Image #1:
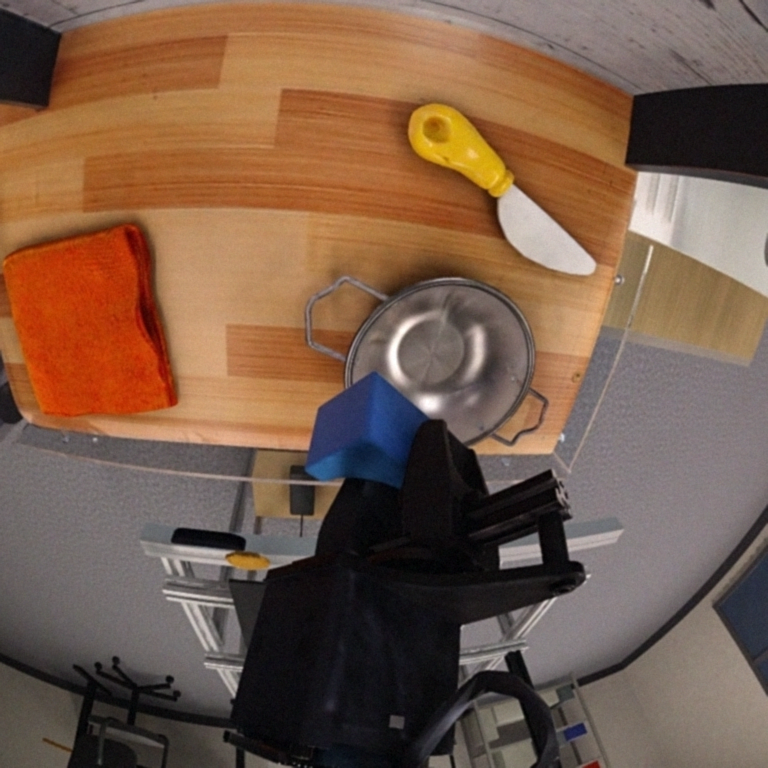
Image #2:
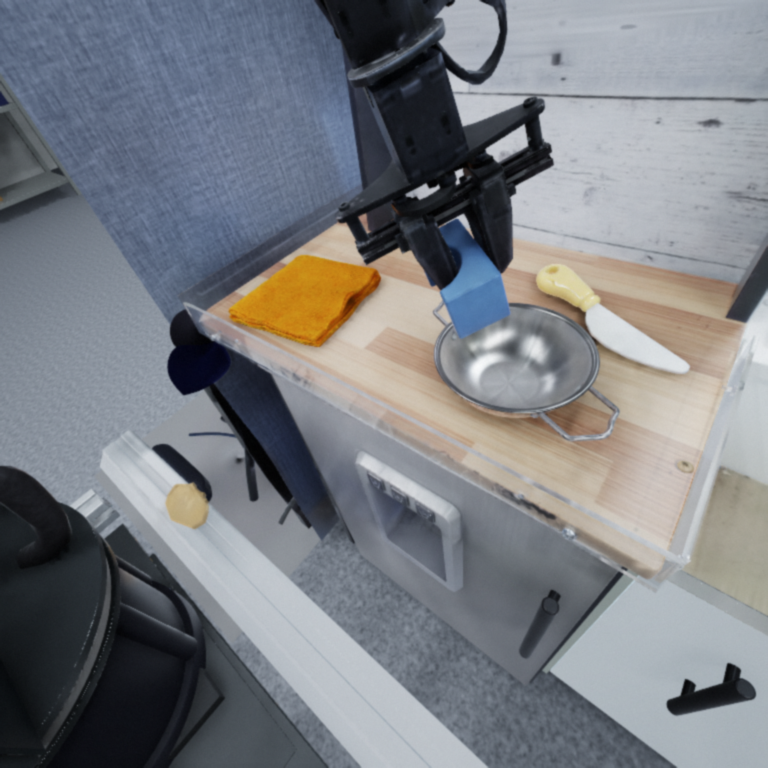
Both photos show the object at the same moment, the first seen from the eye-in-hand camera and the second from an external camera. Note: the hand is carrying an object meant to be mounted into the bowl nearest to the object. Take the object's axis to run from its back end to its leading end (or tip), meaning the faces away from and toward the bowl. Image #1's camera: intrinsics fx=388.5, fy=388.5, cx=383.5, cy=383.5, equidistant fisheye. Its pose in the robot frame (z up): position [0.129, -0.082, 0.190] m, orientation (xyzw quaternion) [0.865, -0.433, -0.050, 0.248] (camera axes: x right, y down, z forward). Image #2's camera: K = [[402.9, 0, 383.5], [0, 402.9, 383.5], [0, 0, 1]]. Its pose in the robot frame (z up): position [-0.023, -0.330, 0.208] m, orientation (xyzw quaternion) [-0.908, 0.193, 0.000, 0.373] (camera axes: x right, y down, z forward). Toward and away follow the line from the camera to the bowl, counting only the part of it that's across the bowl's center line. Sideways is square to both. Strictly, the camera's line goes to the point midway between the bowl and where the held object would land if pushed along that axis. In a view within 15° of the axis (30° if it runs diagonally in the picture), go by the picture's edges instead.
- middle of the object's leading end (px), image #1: [397, 431]
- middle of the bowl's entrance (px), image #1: [446, 377]
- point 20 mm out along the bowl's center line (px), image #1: [458, 398]
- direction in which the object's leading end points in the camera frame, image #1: [0.05, -0.67, 0.74]
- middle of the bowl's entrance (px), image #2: [512, 351]
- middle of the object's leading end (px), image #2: [465, 296]
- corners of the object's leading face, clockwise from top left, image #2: [427, 279], [471, 256], [512, 315], [459, 341]
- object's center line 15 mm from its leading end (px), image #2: [458, 277]
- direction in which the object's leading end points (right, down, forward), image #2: [0.41, 0.54, 0.74]
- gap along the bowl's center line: 3.7 cm
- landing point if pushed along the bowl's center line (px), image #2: [465, 343]
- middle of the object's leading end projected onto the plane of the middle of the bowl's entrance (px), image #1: [385, 387]
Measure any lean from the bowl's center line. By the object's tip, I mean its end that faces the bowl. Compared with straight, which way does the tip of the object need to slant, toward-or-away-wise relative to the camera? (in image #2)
Toward the camera
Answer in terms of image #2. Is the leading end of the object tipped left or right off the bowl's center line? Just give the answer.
right
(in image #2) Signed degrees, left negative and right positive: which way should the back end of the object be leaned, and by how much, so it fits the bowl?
+14°
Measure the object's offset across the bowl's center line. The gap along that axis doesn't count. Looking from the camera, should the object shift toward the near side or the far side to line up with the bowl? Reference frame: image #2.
Near side
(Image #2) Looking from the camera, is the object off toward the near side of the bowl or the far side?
Far side
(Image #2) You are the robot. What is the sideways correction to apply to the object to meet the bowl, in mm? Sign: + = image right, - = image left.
+29 mm
